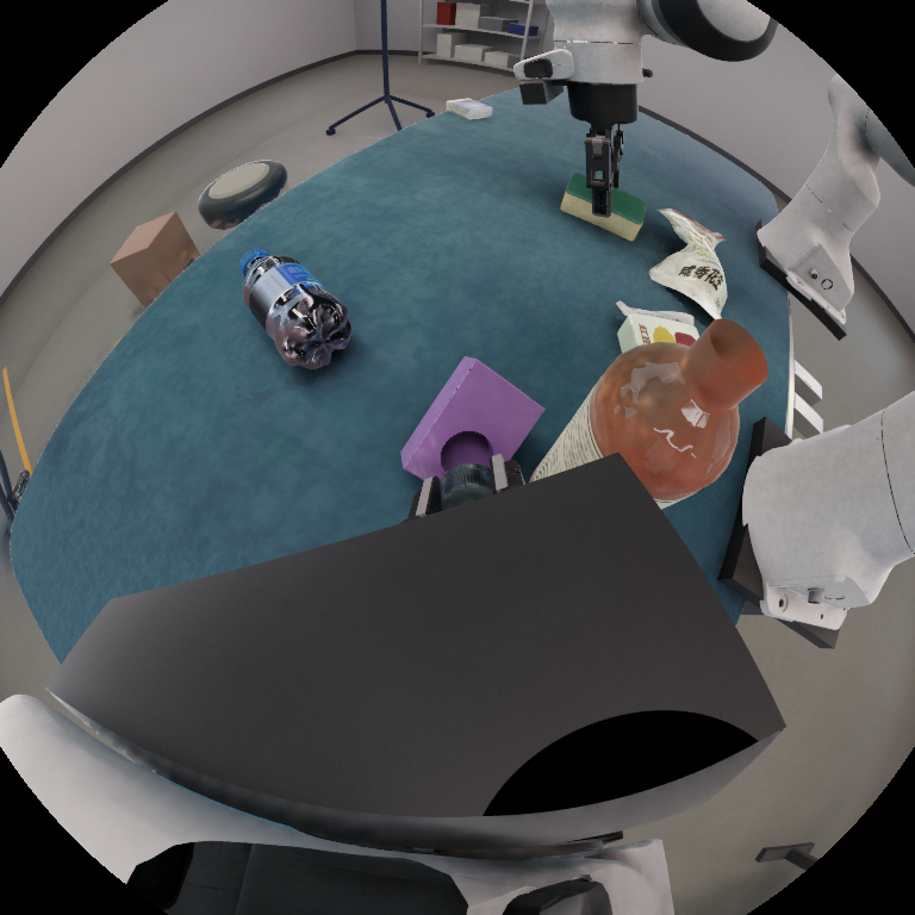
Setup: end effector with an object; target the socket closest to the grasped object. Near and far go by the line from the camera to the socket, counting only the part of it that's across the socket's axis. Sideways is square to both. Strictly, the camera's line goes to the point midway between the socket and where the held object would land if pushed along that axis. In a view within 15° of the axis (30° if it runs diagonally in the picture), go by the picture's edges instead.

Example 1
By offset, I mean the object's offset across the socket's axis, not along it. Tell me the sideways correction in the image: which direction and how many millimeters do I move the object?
Right, 7 mm
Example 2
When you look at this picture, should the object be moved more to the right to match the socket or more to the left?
right
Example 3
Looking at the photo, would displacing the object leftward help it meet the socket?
No
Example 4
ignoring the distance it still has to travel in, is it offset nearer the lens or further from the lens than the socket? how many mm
further from the lens, 5 mm
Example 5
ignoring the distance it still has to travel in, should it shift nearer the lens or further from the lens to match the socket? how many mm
nearer the lens, 5 mm
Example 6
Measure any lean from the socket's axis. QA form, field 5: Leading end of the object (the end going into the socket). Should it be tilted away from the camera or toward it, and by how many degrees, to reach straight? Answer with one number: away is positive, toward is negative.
15°
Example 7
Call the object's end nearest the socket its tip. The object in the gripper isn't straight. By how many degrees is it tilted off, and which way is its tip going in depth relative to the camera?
15°, tip toward the camera
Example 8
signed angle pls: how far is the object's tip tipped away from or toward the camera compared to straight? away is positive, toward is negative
-15°
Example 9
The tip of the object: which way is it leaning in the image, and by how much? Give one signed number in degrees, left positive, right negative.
-17°
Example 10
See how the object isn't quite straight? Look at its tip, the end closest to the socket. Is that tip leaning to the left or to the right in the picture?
Right
